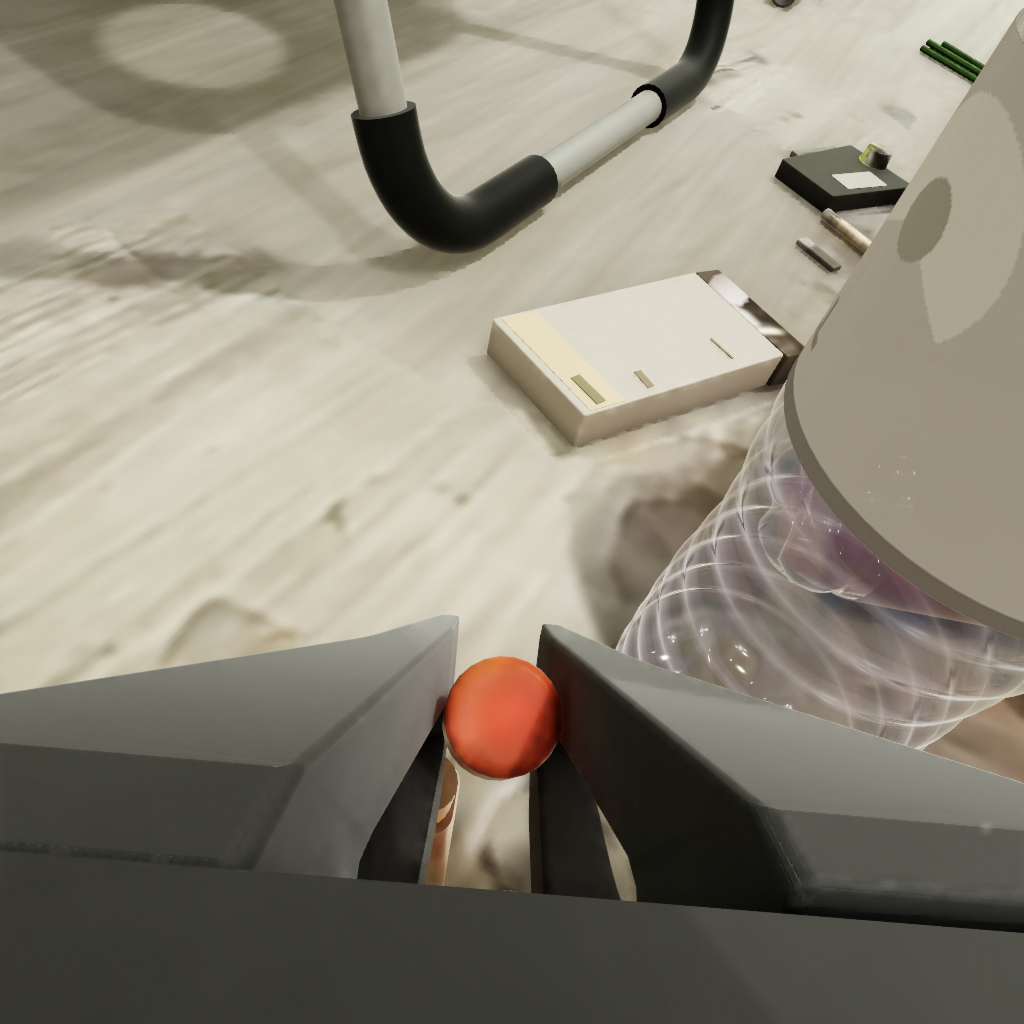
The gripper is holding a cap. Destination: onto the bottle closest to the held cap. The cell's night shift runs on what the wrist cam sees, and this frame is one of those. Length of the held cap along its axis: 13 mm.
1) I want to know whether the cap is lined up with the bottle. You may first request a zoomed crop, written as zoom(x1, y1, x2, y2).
zoom(270, 550, 630, 910)
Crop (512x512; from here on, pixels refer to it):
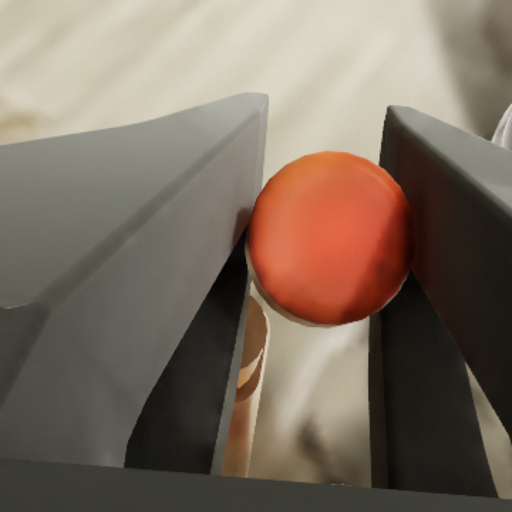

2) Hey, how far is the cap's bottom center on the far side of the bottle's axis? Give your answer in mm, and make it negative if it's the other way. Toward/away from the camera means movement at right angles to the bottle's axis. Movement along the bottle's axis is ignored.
-2

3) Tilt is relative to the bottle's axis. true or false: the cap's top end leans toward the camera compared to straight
true

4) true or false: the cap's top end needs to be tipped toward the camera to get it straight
false

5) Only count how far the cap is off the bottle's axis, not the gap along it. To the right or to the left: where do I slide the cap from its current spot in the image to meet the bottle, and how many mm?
To the left, 6 mm

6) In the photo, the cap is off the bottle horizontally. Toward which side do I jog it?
The left side
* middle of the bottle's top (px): (225, 329)
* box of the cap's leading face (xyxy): [245, 168, 397, 327]
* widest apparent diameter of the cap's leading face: 160 px
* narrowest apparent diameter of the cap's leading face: 152 px
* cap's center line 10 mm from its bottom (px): (330, 237)
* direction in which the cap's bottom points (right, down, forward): [-0.08, 0.34, 0.94]
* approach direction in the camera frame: [-0.17, 0.59, 0.79]
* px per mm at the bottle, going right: 9.0
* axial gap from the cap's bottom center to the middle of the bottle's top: 35 mm
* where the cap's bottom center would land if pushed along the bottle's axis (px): (271, 362)
